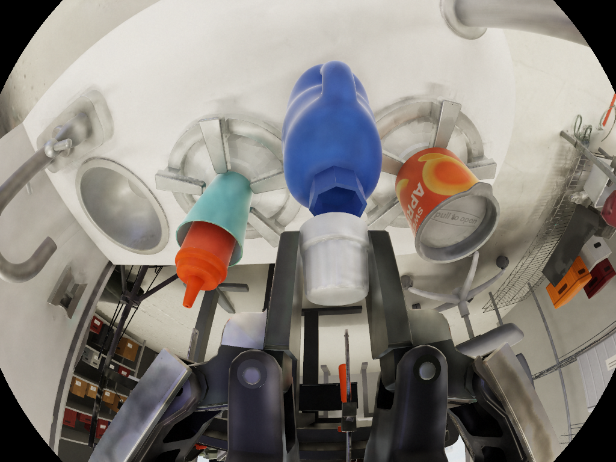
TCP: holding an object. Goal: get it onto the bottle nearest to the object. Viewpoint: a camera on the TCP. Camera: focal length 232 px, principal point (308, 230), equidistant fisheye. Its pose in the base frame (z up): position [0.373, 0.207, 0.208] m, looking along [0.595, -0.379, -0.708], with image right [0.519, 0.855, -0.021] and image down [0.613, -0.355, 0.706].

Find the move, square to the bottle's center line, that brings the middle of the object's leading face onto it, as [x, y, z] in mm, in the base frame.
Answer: [-7.0, 5.6, 0.0]
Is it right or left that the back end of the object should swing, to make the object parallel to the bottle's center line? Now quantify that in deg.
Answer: Right, 1°
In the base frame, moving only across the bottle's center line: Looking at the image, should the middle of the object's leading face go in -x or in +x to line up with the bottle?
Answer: -x
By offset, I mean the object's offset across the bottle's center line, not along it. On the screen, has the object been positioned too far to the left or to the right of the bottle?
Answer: It has been positioned too far to the left.
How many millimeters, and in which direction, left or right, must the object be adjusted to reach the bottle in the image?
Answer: 2.5 mm, right
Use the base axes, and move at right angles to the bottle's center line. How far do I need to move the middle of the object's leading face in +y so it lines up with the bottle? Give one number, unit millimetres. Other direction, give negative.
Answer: 5.6
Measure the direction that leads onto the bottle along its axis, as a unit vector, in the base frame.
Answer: [0.00, 0.00, -1.00]
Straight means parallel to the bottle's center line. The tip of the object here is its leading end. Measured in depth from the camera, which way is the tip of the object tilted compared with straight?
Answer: Toward the camera
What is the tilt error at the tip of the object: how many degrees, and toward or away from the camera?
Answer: 10° toward the camera
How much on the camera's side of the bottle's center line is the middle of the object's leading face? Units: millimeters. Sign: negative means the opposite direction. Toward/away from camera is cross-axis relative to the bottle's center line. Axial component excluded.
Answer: -8.6
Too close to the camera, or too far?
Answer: Too far.
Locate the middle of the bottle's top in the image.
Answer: (338, 207)
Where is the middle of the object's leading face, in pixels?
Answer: (333, 233)
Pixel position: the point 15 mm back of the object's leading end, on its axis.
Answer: (335, 272)
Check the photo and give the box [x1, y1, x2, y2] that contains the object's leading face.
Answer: [298, 210, 368, 251]
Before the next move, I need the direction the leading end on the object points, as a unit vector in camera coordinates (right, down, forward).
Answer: [0.01, -0.82, 0.57]
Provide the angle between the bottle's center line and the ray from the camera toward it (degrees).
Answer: 39°
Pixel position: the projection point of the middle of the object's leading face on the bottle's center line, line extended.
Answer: (339, 214)
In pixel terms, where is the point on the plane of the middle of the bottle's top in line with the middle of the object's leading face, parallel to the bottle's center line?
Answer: (333, 226)
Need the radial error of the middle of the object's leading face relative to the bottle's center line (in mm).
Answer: 9.0 mm
